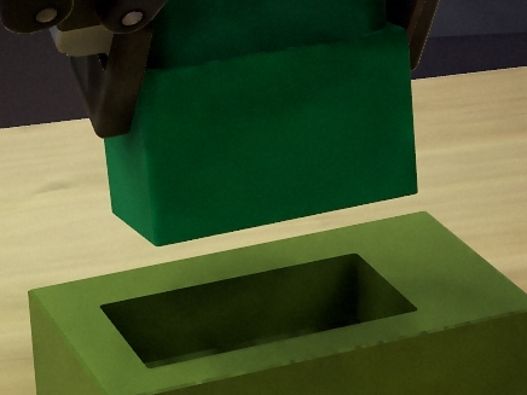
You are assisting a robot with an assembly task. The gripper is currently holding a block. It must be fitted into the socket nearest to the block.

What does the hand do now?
Tilt the block's back end 3° right and 7° closer to the camera, pivoting on its leading end. Move the block 2.1 mm left and 2.0 mm closer to the camera. Then slide it straight in.
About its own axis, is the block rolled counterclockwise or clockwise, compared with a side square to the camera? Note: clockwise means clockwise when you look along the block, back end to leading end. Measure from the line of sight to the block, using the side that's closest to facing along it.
Counterclockwise
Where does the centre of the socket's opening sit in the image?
(257, 307)
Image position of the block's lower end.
(263, 203)
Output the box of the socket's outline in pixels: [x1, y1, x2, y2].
[98, 252, 419, 369]
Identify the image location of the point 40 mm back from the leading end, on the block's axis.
(248, 29)
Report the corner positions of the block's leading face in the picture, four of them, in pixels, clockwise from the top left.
(110, 212), (361, 162), (419, 193), (156, 247)
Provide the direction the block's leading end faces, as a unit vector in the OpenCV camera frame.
[0.09, 0.94, 0.33]
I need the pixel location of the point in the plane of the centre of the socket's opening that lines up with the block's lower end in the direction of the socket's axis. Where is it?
(266, 303)
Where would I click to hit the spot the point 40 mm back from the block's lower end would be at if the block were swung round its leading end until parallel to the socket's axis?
(259, 34)
